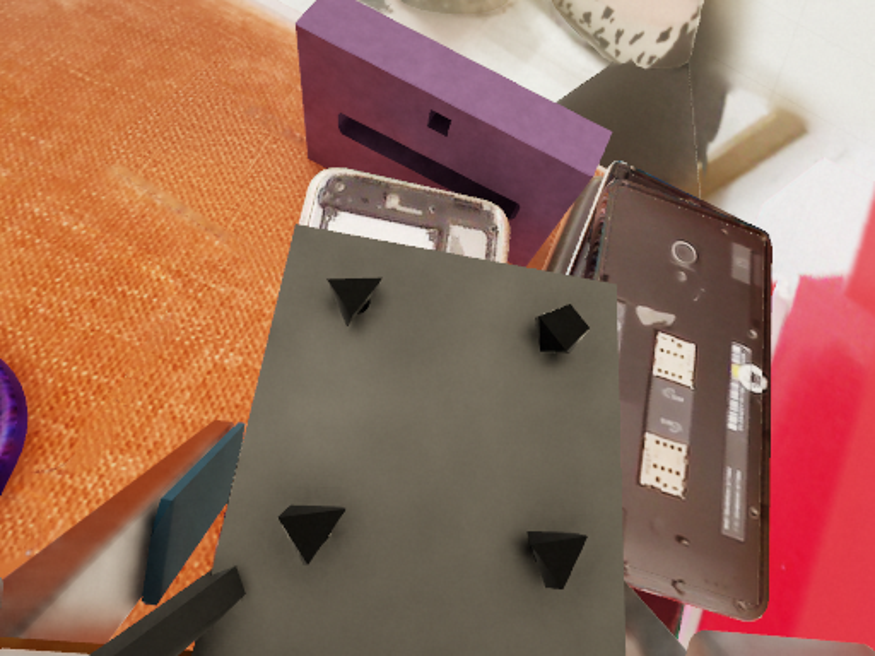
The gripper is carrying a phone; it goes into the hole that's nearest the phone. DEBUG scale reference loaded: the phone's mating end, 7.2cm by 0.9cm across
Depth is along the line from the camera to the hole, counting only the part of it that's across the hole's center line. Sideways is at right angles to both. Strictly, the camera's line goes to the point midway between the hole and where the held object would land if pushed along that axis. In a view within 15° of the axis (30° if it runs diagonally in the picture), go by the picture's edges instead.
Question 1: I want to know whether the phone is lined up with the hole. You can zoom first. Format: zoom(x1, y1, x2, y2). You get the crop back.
zoom(270, 10, 610, 350)
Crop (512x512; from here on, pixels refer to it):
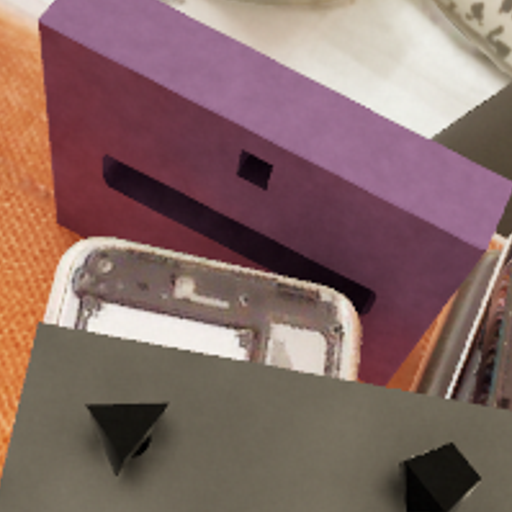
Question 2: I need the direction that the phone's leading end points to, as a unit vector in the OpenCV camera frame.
[0.13, -0.94, 0.32]
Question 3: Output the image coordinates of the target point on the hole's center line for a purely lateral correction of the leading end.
(220, 264)
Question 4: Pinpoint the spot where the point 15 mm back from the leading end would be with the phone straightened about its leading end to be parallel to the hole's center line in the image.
(189, 314)
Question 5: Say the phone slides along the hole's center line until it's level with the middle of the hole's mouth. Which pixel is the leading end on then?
(234, 242)
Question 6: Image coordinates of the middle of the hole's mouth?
(237, 237)
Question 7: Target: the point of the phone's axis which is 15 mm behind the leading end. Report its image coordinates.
(208, 323)
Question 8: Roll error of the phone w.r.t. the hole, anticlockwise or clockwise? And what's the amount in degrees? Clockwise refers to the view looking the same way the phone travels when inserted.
Clockwise, 1 degree
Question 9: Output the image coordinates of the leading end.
(218, 269)
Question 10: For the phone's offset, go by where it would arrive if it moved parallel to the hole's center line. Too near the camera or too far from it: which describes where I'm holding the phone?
Too far from it.
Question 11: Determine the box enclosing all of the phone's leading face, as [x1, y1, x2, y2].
[90, 228, 345, 305]
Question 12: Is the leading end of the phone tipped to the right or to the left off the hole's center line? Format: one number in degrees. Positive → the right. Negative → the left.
-18
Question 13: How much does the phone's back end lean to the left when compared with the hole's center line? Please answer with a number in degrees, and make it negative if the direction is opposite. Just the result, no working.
-18
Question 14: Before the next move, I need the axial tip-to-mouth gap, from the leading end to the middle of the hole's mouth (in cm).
0.92 cm
